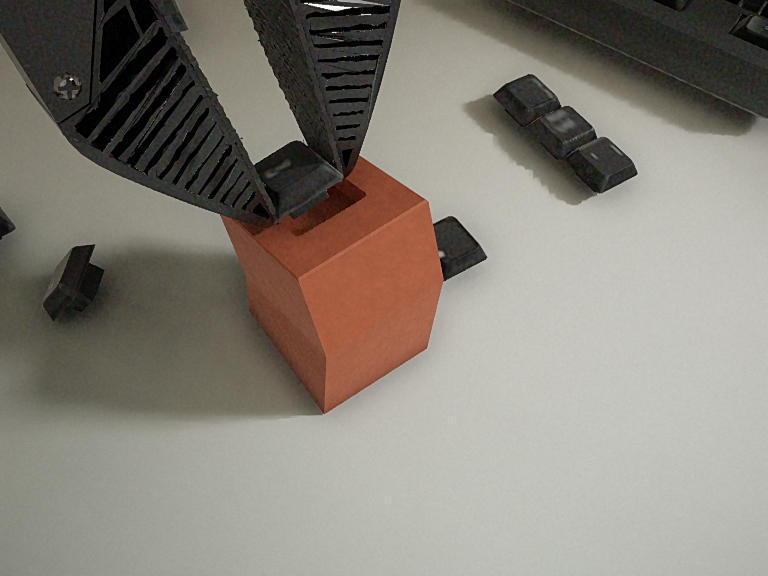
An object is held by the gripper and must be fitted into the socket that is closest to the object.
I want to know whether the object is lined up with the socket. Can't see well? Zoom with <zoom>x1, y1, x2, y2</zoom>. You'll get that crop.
<zoom>210, 80, 410, 280</zoom>
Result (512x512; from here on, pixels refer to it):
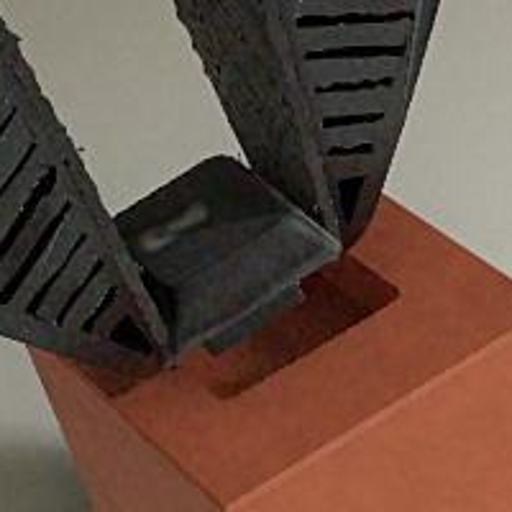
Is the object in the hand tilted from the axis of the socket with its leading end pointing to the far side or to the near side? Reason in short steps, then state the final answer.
Leading end at (234, 303)
10 mm back along its center line: (196, 220)
If it were straight, that would be at (204, 214)
The difference has a component of 2.7 px to the near side
At about 6.22 px/mm, that's 2.7 / 6.22 = 0.4 mm
Its tail end leans asin(0.4 / 10) = 2° that way, so its leading end points to the far side
Answer: Far side
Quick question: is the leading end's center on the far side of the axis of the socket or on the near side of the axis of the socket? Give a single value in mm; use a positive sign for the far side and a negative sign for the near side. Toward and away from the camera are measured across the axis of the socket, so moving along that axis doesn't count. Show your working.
Leading end at (234, 303), socket at (258, 302)
Gap along the axis ≈ 1.4 mm
Pushed straight in, it lands at (238, 316)
Its miss has a component of 6.6 px to the near side
Scale that way ≈ 6.34 px/mm
Offset = 6.6 / 6.34 = 1.0 mm
Answer: -1.0
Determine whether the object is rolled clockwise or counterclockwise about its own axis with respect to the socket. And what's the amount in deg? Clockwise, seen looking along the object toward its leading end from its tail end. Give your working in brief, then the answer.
Across its leading end, its midline runs from (188, 333) to (279, 274)
Matched to the socket, that would run from (189, 334) to (277, 273)
So it's rolled about 3° clockwise
Answer: 3° clockwise
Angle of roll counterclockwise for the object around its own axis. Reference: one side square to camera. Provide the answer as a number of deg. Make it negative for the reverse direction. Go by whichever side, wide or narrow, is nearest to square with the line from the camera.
14
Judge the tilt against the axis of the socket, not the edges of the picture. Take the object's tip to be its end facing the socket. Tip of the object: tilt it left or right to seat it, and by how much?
Left by 5°
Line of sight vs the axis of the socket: 55°
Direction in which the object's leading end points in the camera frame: [0.26, 0.65, 0.71]
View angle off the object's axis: 53°
